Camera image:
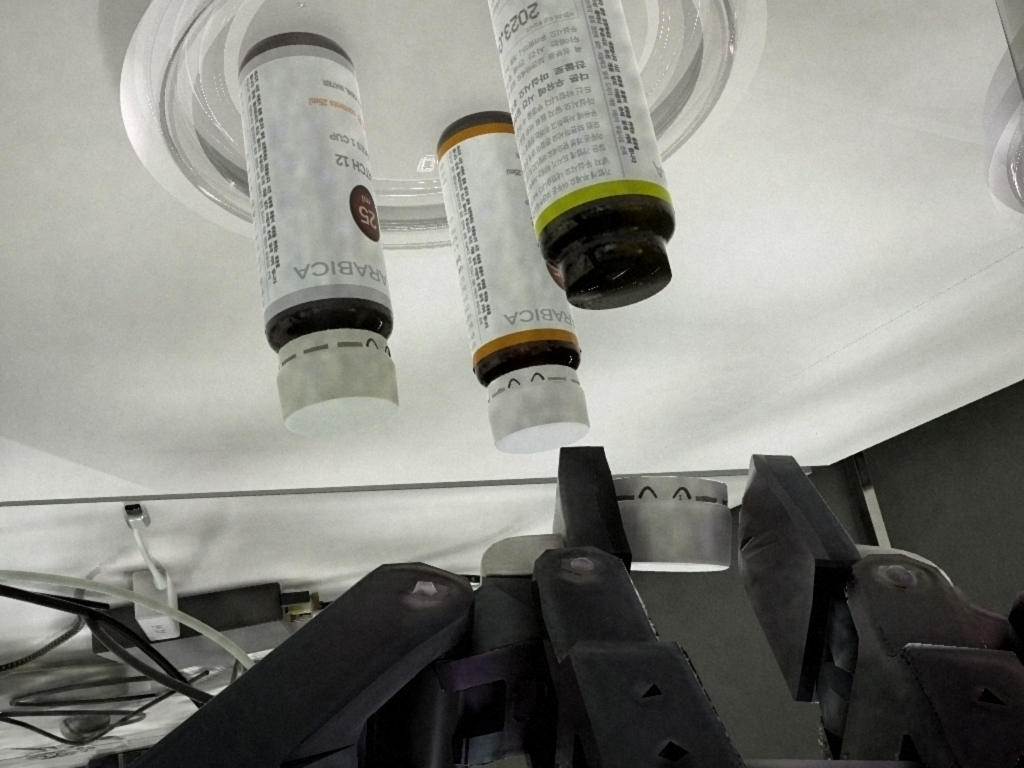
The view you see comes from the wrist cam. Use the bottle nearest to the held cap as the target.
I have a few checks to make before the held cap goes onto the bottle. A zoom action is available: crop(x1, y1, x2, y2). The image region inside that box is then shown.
crop(460, 140, 880, 560)
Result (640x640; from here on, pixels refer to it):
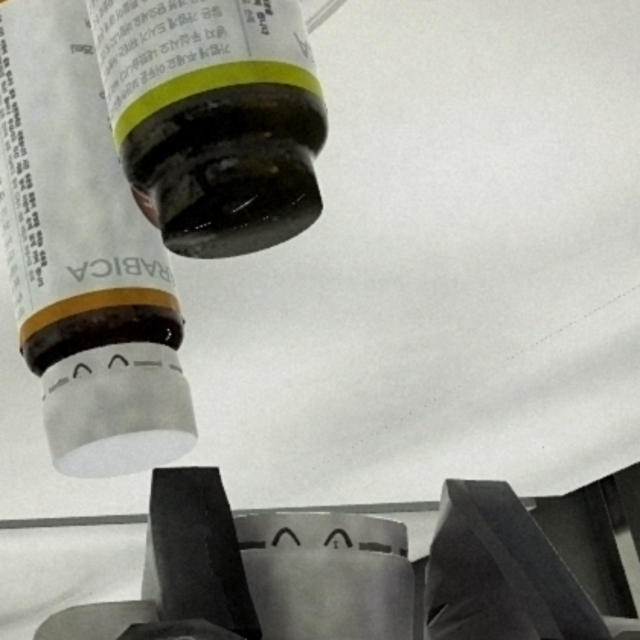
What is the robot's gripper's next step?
Swing the held cap's back end 13 deg right and 4 deg toward the camera, pivoting on its leading end. Move the held cap 6.0 mm toward the camera. Then push it straight on.
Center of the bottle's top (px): [242, 224]
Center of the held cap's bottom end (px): [309, 525]
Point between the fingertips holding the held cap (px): [311, 558]
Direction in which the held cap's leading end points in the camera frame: [0.03, -0.97, 0.22]
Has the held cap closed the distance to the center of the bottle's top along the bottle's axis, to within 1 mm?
No
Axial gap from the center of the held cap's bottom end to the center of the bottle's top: 33.6 mm
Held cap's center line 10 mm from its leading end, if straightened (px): [330, 615]
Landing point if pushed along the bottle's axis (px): [244, 244]
